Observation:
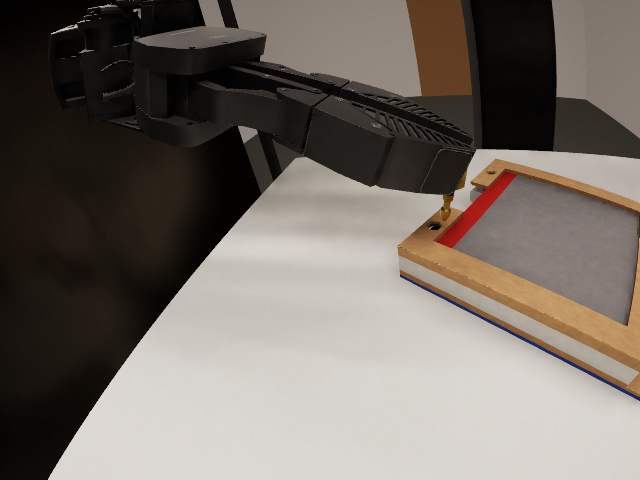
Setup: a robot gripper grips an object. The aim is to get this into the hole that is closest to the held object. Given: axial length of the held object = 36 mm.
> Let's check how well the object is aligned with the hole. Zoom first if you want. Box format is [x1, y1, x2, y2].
[400, 170, 500, 270]
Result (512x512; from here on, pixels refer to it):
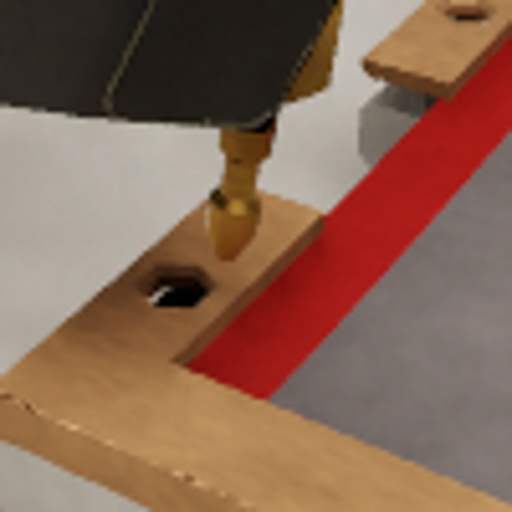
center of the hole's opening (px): (176, 285)
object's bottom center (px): (225, 256)
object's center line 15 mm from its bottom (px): (246, 142)
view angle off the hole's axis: 55°
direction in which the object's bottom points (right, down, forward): [0.07, 0.78, 0.62]

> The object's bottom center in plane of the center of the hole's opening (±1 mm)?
no
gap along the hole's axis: 8 mm
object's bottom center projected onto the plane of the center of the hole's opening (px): (225, 316)
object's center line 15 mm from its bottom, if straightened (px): (224, 141)

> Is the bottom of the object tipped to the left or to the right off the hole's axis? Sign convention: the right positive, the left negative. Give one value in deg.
-9

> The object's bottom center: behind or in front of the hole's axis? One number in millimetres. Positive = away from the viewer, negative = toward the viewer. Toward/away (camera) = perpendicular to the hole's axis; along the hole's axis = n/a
-6

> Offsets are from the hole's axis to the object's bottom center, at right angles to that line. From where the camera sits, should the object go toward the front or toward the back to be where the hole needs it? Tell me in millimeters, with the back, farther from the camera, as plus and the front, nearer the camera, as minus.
+6 mm
